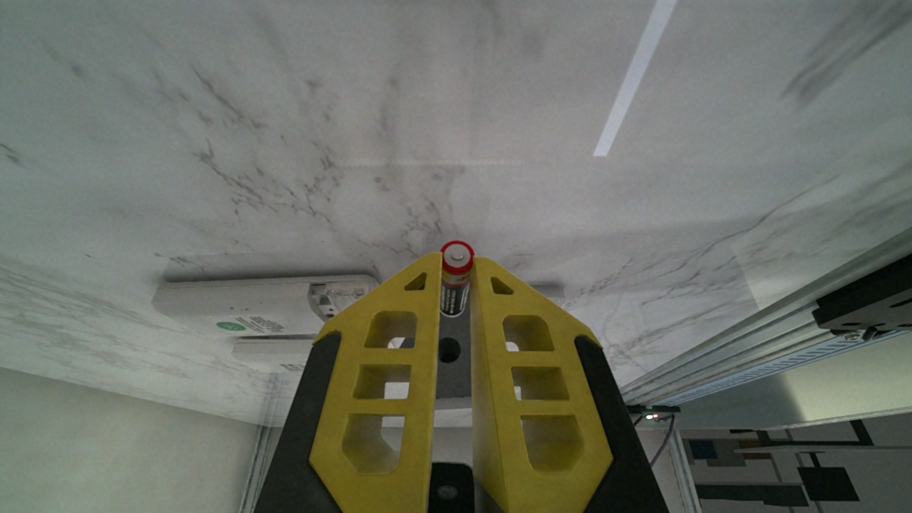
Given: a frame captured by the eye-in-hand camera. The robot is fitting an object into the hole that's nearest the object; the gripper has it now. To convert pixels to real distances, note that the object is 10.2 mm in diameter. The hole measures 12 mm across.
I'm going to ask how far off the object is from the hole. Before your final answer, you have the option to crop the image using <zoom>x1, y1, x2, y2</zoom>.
<zoom>360, 240, 520, 400</zoom>
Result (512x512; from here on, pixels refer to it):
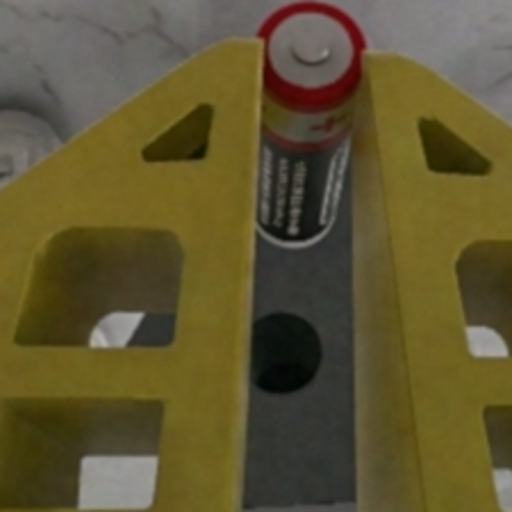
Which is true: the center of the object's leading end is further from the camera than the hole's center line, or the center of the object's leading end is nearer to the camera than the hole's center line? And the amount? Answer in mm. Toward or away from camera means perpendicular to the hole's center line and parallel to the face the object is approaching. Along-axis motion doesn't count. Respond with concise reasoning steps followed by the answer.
Leading end at (292, 209), hole at (281, 352)
Gap along the axis ≈ 36.7 mm
Pushed straight in, it lands at (299, 307)
Its miss has a component of 43.3 px further from the camera
Scale that way ≈ 6.72 px/mm
Offset = 43.3 / 6.72 = 6.4 mm
So: further, 6.4 mm
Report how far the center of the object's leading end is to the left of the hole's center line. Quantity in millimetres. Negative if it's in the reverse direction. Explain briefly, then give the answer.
Leading end at (292, 209), hole at (281, 352)
Gap along the axis ≈ 36.7 mm
Pushed straight in, it lands at (299, 307)
Its miss has a component of 22.0 px to the right
Scale that way ≈ 6.83 px/mm
Offset = 22.0 / 6.83 = 3.2 mm
So: -3.2
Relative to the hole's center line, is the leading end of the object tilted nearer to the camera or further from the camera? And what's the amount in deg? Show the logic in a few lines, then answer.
If it were straight, the object would be seen about 23° from end-on
It's seen about 19° from end-on
Its rear end leans 23 - 19 = 4° nearer to the camera, so its leading end points further from the camera
So: further, 4°
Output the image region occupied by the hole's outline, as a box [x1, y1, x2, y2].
[239, 311, 322, 394]
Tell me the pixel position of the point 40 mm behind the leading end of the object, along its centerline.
(308, 66)
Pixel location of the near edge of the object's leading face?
(296, 250)
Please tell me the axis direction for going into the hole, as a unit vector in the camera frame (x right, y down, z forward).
[0.02, 0.51, 0.86]
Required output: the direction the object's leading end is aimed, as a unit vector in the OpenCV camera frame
[-0.05, 0.44, 0.90]
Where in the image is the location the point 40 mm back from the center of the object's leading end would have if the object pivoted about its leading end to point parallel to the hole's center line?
(281, 36)
